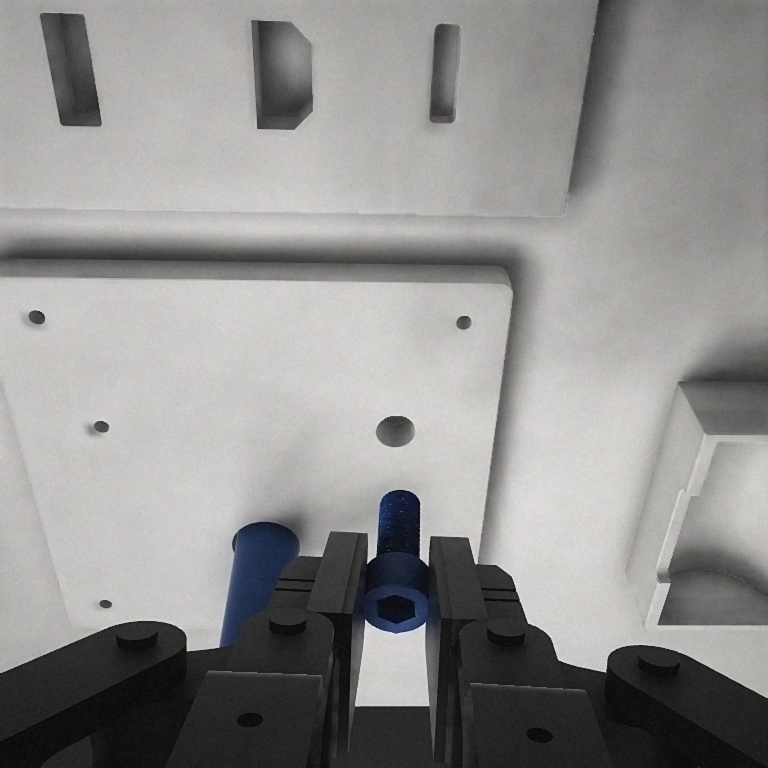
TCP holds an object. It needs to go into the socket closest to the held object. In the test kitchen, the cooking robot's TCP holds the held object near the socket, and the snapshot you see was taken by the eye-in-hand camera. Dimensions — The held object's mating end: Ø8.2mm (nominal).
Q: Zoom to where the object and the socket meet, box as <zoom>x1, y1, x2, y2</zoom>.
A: <zoom>230, 350, 580, 700</zoom>
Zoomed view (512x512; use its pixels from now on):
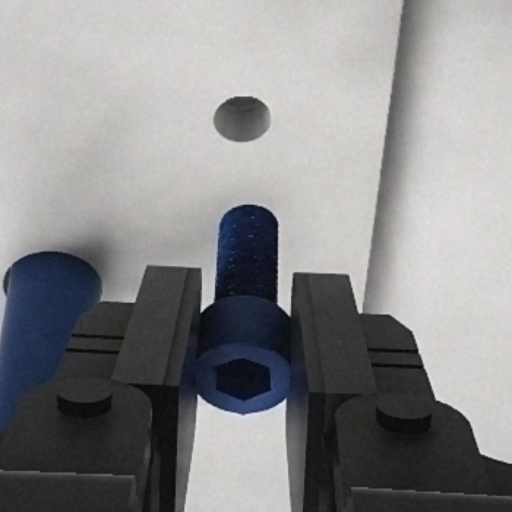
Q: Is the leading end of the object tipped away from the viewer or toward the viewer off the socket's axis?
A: away
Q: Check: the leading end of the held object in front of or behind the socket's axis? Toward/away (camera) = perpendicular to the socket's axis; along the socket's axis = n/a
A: in front
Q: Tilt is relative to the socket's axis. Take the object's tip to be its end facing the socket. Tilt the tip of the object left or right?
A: Left
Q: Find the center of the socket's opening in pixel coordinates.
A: [242, 119]
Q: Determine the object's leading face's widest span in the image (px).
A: 59 px
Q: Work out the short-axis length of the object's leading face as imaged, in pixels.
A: 44 px
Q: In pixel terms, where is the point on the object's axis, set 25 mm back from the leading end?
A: [243, 359]
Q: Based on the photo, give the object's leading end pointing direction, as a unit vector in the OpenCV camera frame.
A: [0.04, -0.55, 0.83]
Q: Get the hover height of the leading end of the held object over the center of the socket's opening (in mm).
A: 26.7 mm
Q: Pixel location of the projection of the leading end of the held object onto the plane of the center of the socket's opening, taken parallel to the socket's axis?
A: [242, 107]
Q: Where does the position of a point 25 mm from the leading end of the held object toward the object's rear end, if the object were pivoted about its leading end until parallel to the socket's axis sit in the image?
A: [256, 363]
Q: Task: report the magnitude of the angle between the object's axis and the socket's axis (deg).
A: 4°
